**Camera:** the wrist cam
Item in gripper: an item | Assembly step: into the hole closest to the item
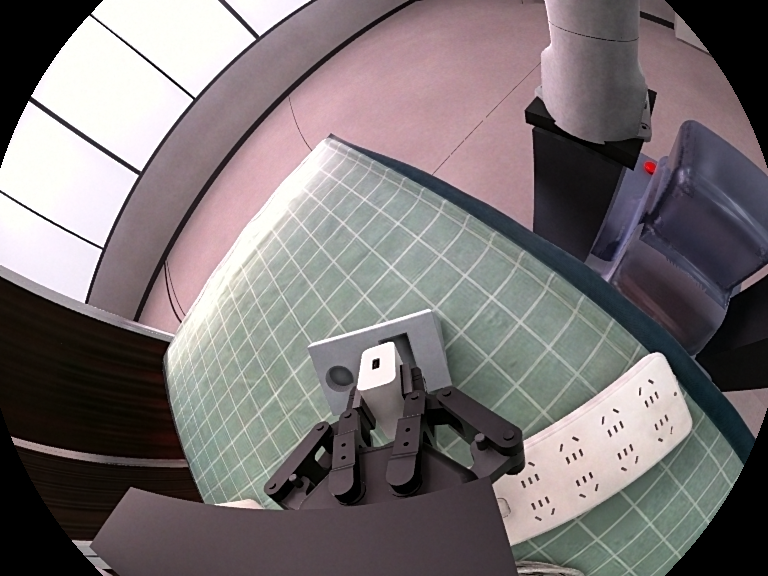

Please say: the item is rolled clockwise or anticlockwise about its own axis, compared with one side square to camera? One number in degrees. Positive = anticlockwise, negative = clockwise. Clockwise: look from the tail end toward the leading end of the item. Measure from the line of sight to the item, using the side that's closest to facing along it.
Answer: 20
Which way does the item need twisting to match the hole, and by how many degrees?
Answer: Clockwise, 4°
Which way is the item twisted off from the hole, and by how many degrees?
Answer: Counterclockwise, 4°
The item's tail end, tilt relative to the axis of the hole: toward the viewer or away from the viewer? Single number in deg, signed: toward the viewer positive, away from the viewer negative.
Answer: -17
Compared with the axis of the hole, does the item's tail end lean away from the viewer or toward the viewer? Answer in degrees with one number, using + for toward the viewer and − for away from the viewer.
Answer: -17
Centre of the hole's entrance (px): (400, 362)
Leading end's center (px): (389, 370)
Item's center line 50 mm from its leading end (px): (390, 413)
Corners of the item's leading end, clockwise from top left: (364, 350), (391, 341), (412, 388), (388, 395)
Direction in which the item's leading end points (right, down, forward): [0.01, -0.31, 0.95]
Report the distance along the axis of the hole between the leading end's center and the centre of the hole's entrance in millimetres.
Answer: Unclear from this far: probably 6 to 32 mm. A closer look would help.
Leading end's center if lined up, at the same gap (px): (401, 371)
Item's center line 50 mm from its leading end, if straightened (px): (388, 395)
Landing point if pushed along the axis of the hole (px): (390, 361)
